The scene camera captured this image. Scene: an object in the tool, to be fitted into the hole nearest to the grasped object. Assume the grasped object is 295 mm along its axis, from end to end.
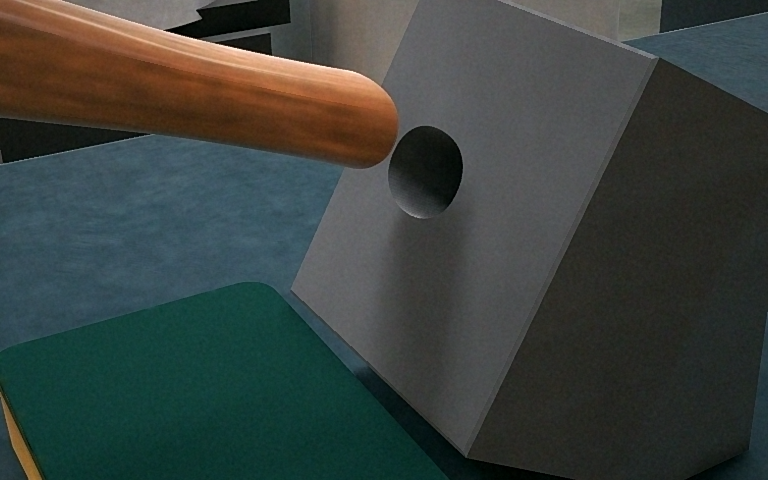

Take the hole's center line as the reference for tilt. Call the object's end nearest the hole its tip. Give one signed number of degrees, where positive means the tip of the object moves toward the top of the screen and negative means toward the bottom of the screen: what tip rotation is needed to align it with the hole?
-7
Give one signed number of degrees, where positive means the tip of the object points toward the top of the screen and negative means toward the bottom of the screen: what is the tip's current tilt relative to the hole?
7
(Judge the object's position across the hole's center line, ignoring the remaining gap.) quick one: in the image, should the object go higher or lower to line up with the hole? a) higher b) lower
b
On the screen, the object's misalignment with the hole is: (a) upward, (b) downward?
(a) upward
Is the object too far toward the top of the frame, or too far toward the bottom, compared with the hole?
Too far toward the top
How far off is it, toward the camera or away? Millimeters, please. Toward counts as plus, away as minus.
+4.4 mm
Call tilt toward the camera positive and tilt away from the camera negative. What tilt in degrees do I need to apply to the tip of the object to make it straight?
+16°
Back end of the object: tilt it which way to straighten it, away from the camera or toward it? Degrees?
Away from the camera, 16°
